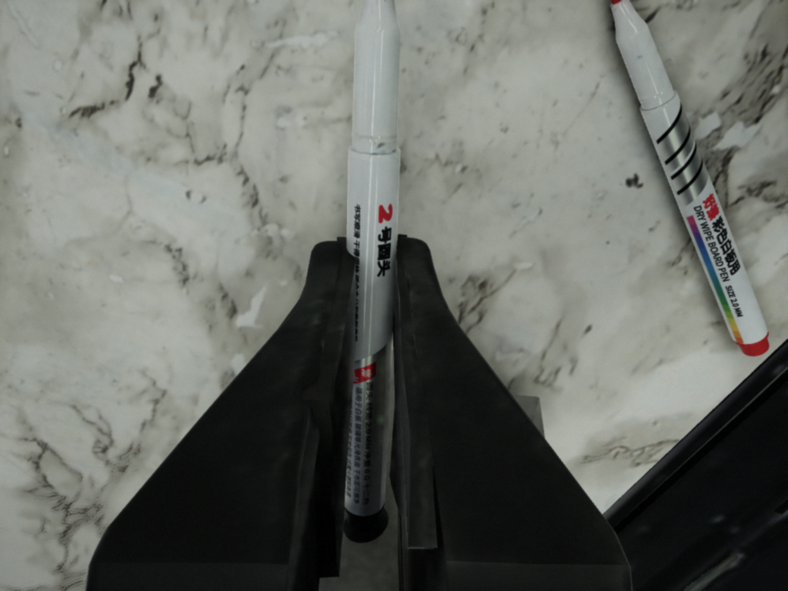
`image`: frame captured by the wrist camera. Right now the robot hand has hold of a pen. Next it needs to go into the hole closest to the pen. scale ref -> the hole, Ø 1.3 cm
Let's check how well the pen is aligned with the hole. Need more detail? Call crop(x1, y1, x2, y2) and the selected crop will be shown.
crop(260, 380, 450, 570)
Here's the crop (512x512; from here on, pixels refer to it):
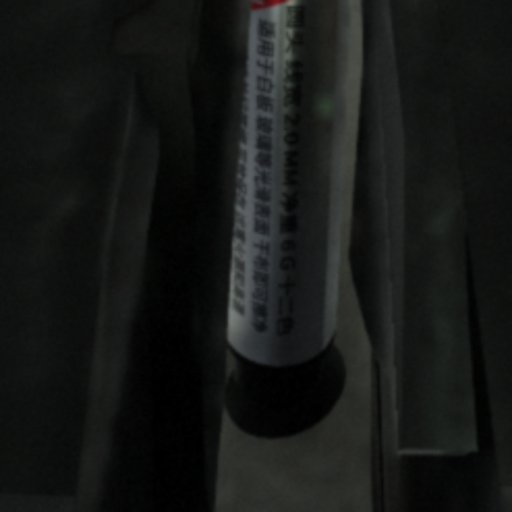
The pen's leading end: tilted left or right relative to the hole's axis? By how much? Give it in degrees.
Left, 16°
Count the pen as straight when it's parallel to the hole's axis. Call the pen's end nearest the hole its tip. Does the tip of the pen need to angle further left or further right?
Further right
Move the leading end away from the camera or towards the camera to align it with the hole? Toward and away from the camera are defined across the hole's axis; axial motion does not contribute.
Away
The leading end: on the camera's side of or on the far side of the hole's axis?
Camera's side
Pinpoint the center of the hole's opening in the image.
(285, 383)
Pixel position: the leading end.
(278, 376)
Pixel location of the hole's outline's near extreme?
(303, 431)
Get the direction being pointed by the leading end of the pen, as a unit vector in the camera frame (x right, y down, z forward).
[-0.05, 0.89, 0.45]
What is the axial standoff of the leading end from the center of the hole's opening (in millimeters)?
3.5 mm
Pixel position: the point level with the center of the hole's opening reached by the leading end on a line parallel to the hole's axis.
(286, 398)
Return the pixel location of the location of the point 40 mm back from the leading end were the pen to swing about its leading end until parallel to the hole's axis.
(164, 76)
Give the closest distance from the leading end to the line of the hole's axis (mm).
1.9 mm
